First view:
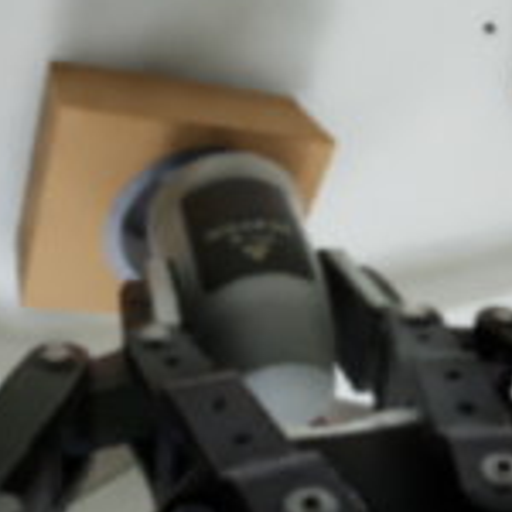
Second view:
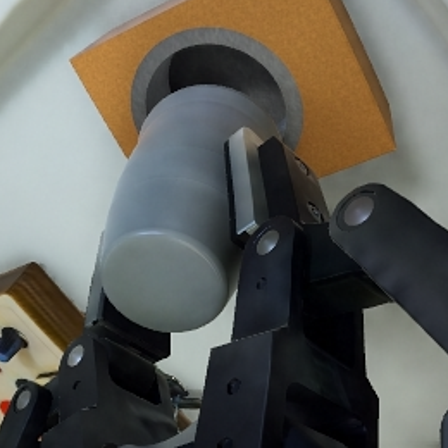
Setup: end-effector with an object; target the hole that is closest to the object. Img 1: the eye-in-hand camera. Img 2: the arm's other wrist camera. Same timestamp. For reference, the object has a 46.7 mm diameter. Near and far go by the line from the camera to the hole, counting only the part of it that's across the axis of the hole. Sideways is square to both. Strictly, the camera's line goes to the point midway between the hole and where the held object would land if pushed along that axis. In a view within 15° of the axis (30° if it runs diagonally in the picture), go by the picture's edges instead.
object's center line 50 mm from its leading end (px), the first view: (257, 340)
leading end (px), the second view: (210, 153)
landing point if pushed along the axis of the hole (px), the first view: (215, 205)
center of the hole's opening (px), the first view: (194, 229)

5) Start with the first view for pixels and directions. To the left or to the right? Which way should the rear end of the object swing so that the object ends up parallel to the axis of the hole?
right

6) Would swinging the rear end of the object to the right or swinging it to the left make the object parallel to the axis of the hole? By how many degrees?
right, 7°

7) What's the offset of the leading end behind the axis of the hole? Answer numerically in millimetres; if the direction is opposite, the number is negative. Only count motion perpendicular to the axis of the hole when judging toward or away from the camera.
-5

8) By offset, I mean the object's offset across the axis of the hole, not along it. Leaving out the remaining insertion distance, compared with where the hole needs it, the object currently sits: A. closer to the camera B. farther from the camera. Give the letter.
A
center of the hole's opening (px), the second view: (214, 113)
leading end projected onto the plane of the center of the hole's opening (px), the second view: (216, 141)
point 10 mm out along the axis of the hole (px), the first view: (203, 248)
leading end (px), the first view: (223, 219)
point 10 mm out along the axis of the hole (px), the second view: (206, 126)
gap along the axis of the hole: 8 mm

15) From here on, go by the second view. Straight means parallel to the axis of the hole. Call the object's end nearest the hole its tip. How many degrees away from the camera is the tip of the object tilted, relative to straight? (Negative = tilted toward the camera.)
8°
